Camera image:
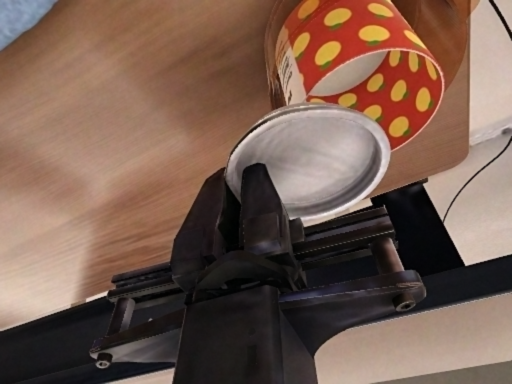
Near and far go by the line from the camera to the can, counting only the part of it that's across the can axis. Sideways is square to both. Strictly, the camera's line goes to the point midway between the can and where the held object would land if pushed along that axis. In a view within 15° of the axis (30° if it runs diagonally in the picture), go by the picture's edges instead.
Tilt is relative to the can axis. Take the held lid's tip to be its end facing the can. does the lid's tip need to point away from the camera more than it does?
no
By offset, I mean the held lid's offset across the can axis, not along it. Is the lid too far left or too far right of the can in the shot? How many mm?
Left, 30.1 mm
